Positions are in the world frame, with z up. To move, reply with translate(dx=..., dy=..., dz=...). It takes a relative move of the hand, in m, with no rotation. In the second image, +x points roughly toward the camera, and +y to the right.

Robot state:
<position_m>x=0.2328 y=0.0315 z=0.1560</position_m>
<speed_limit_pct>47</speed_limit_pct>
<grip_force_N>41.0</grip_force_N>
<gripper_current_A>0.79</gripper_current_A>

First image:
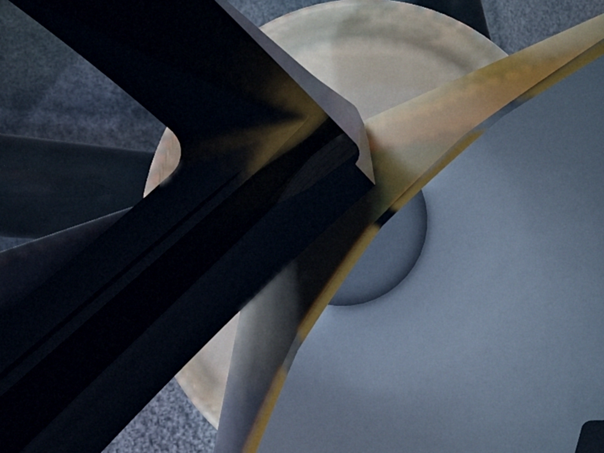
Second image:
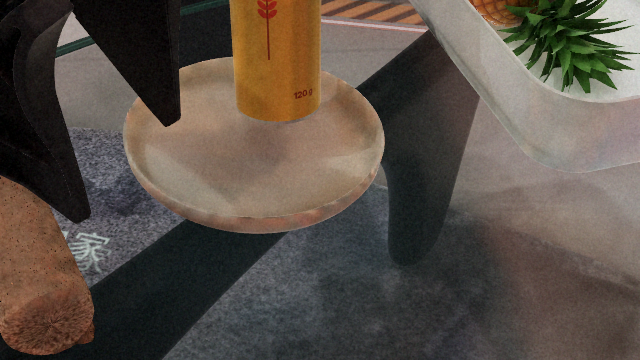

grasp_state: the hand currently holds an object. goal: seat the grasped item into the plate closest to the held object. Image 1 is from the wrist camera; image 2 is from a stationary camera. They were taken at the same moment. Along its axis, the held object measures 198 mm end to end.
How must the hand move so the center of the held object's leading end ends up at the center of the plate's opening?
translate(dx=0.0113, dy=-0.0187, dz=-0.0142)
